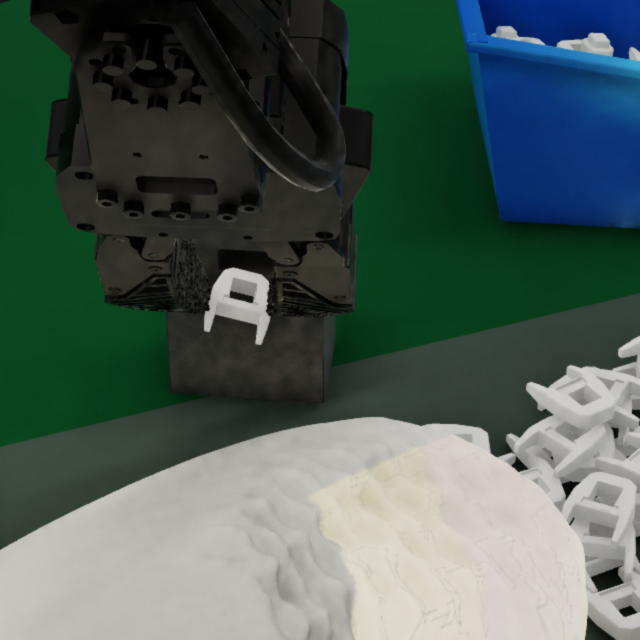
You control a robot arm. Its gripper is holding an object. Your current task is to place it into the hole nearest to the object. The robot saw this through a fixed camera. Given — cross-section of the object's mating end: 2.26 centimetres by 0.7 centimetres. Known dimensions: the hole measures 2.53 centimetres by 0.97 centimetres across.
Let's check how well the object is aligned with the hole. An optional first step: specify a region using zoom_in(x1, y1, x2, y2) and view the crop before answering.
zoom_in(190, 230, 340, 380)
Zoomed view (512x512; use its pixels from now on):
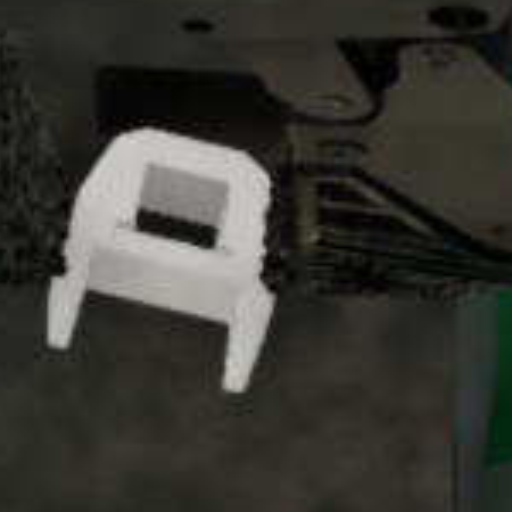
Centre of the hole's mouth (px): [211, 109]
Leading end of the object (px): [190, 160]
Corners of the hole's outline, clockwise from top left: [93, 64], [327, 78], [328, 153], [96, 139]
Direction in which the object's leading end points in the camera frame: [0.11, -0.67, 0.73]
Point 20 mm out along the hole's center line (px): [184, 213]
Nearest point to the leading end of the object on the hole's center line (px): [205, 132]
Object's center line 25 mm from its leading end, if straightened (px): [155, 293]
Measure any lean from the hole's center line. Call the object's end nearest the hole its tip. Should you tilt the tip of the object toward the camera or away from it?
away
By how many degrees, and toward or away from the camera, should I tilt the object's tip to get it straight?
7 degrees, away from the camera.
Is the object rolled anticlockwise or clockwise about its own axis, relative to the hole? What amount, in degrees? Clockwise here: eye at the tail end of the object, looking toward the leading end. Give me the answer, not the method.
Clockwise, 15°
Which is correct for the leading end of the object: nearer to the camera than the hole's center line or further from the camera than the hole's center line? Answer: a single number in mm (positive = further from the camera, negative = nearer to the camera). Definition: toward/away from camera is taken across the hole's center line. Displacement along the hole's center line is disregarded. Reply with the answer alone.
4
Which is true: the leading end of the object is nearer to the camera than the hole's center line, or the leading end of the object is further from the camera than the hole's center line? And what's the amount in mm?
Further, 4 mm
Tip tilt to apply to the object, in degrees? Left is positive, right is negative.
-2°
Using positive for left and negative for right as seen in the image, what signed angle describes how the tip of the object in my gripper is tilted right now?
2°
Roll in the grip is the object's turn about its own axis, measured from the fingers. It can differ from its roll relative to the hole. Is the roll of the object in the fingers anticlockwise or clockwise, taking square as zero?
Clockwise
